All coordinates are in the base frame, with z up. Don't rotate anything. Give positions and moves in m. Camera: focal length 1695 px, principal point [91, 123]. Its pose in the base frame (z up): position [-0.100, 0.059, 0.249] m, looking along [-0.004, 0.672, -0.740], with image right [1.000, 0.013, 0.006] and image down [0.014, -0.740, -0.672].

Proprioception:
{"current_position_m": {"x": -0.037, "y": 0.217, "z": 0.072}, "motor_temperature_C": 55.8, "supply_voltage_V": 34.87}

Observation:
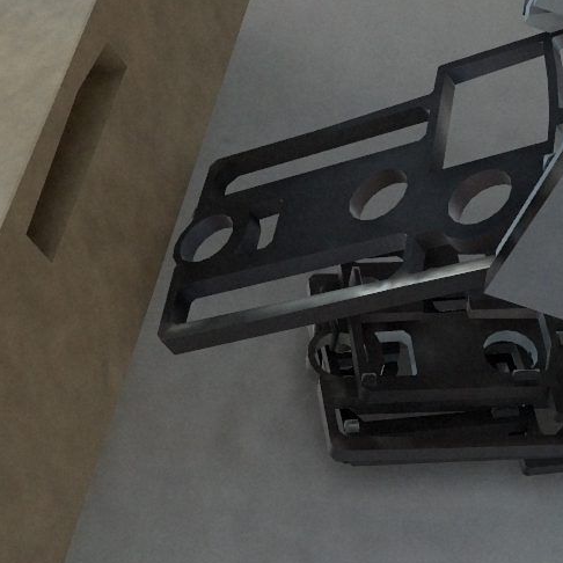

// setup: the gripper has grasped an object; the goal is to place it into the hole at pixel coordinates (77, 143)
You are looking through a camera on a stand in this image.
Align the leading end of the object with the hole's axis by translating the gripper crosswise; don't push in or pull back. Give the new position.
{"x": -0.051, "y": 0.222, "z": 0.094}
